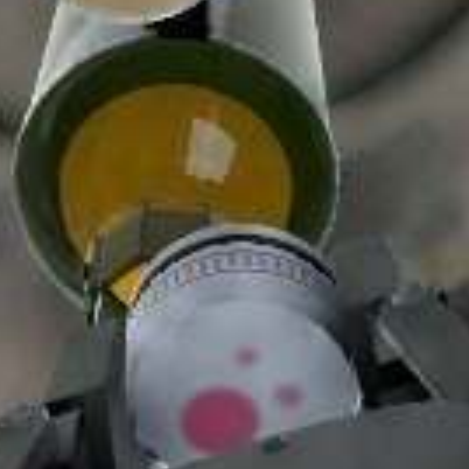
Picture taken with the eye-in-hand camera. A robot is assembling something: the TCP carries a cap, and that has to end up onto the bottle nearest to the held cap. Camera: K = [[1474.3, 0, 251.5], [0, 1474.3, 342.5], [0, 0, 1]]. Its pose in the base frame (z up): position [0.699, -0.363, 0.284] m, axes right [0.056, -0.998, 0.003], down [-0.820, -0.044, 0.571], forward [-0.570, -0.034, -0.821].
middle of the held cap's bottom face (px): (239, 324)
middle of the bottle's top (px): (167, 328)
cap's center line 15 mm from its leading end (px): (242, 384)
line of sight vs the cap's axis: 29°
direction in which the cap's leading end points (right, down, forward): [-0.04, -0.49, 0.87]
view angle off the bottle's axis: 34°
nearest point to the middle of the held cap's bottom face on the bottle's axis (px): (166, 345)
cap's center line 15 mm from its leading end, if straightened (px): (238, 393)
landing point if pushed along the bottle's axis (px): (239, 307)

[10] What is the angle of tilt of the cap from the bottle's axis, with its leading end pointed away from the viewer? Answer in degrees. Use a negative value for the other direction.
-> +5

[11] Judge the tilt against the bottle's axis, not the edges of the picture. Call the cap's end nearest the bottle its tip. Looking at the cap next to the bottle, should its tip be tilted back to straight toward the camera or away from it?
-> Its tip should be tilted back toward the camera.

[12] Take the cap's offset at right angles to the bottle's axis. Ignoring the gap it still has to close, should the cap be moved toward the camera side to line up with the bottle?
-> No

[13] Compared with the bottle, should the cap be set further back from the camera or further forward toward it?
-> Further back

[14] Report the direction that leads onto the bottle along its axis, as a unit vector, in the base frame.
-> [0.00, 0.00, -1.00]

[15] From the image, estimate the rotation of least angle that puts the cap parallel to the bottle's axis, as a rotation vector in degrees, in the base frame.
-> [-2, -5, 0]

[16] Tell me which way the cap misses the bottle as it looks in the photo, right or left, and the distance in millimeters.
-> Right, 9.4 millimeters

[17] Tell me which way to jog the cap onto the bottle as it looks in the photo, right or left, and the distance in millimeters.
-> Left, 9.4 millimeters

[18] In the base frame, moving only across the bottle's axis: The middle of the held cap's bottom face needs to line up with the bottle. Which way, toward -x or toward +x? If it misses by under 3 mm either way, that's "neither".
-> -x
